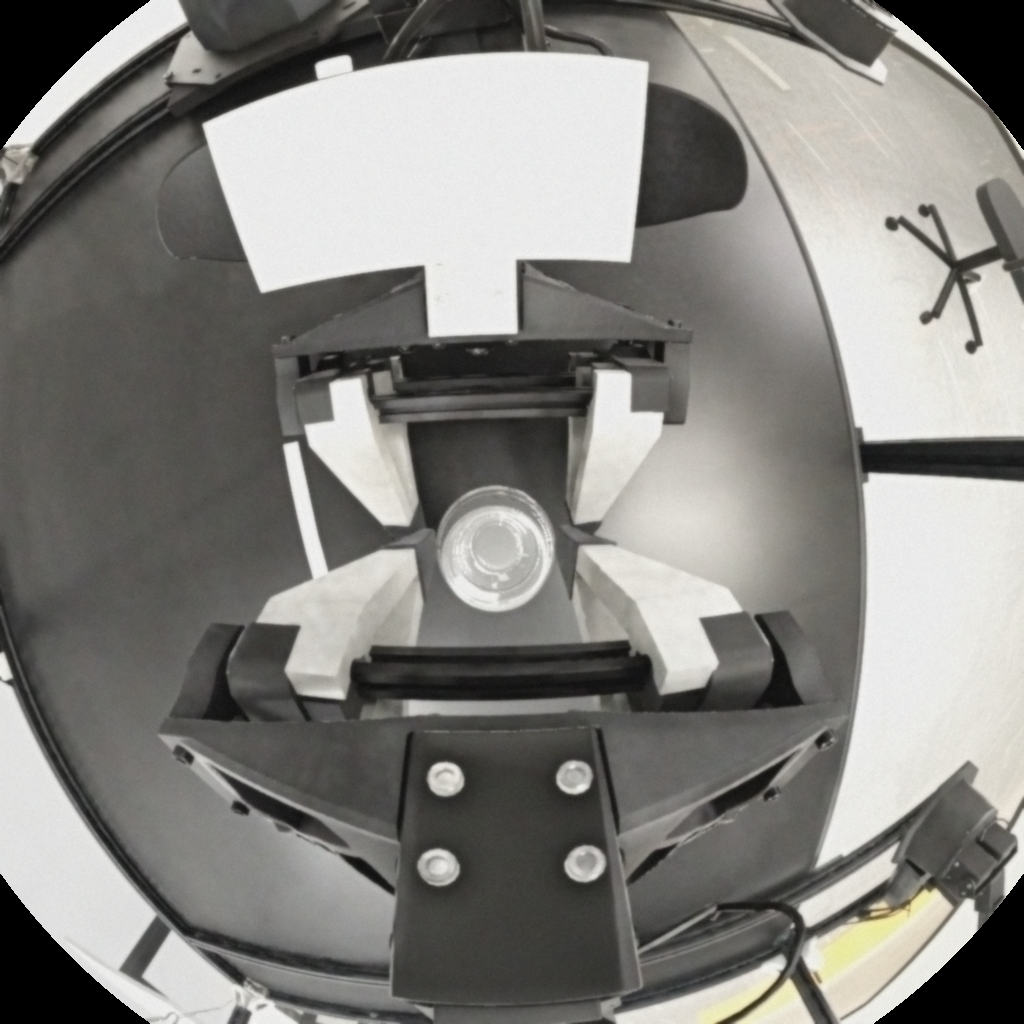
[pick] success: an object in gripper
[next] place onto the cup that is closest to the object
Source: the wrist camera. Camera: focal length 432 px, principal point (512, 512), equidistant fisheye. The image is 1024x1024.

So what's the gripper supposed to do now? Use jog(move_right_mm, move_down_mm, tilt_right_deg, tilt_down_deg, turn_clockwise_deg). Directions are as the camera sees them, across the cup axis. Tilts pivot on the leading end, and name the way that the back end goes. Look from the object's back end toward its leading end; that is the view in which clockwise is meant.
jog(-0.2, 5.9, -1, 3, 0)
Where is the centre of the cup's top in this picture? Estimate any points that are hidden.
(495, 560)
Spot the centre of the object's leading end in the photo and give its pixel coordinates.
(495, 547)
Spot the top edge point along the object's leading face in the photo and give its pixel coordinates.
(495, 486)
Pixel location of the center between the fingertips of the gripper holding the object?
(495, 549)
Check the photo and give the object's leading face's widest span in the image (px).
121 px
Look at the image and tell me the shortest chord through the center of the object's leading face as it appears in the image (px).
119 px
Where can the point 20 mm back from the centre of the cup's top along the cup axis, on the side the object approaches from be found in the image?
(494, 572)
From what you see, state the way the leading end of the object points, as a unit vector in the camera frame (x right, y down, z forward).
[-0.04, -0.05, 1.00]
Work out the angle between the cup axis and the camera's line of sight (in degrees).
12 deg
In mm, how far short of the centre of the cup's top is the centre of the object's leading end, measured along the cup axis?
Hard to tell from nearly end-on: about 0 to 7 mm. A look from the side would settle it.
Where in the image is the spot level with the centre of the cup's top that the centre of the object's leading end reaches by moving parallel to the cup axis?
(495, 546)
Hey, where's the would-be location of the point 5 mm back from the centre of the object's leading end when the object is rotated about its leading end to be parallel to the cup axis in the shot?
(495, 550)
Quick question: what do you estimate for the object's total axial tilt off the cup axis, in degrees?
3 deg
